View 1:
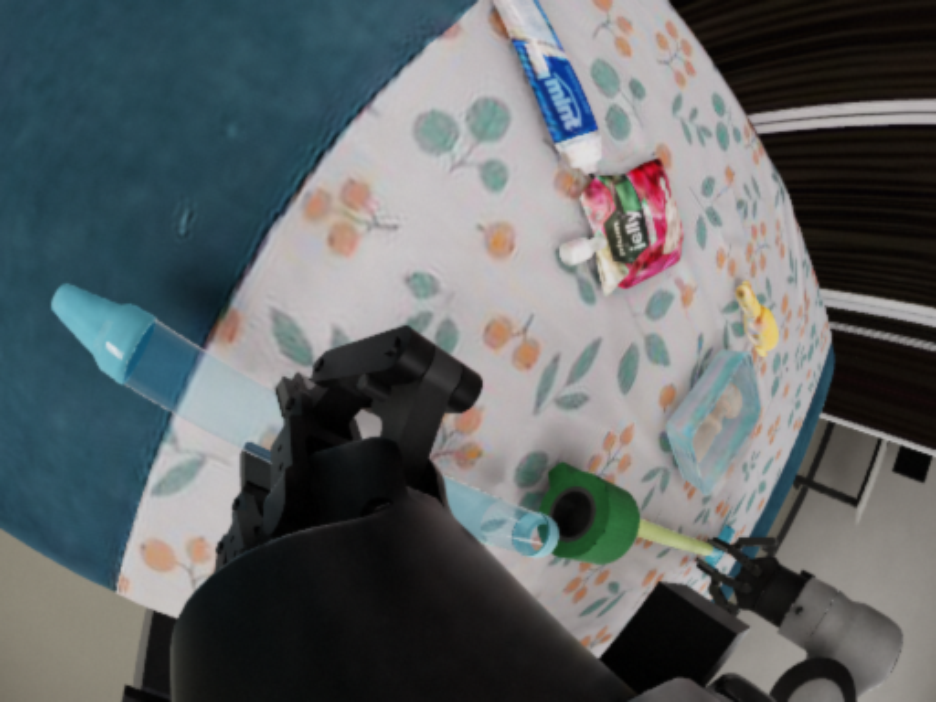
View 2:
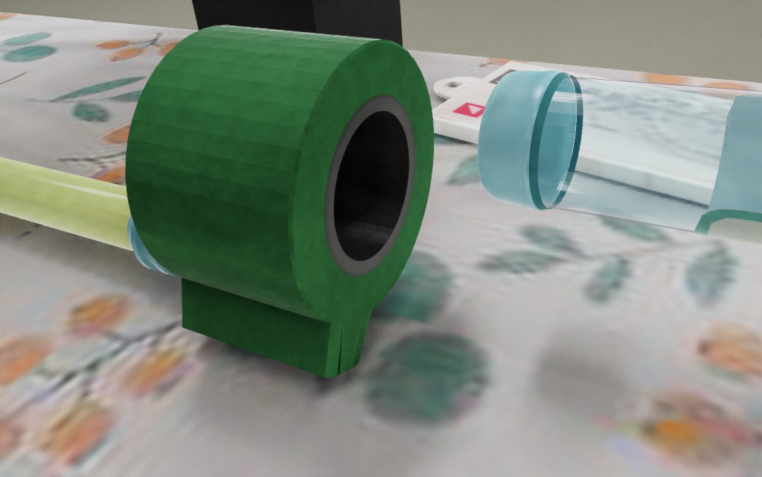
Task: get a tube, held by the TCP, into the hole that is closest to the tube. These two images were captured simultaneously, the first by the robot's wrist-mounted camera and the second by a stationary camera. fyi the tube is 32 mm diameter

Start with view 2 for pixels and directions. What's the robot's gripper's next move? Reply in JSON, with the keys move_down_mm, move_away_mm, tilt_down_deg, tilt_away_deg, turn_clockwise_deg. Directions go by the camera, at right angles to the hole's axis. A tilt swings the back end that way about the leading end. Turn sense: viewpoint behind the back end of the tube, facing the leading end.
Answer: {"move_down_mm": 17.1, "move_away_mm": -14.9, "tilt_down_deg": 1, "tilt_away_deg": 4, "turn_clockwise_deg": 0}
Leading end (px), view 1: (541, 537)
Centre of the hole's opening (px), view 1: (571, 514)
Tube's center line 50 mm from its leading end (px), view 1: (494, 521)
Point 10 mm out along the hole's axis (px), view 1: (563, 511)
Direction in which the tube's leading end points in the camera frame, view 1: [0.70, 0.49, 0.51]
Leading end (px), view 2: (501, 135)
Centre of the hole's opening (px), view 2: (374, 187)
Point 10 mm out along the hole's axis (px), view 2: (412, 194)
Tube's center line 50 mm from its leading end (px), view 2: (730, 164)
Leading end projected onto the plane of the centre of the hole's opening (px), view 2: (413, 122)
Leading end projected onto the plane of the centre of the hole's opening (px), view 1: (562, 542)
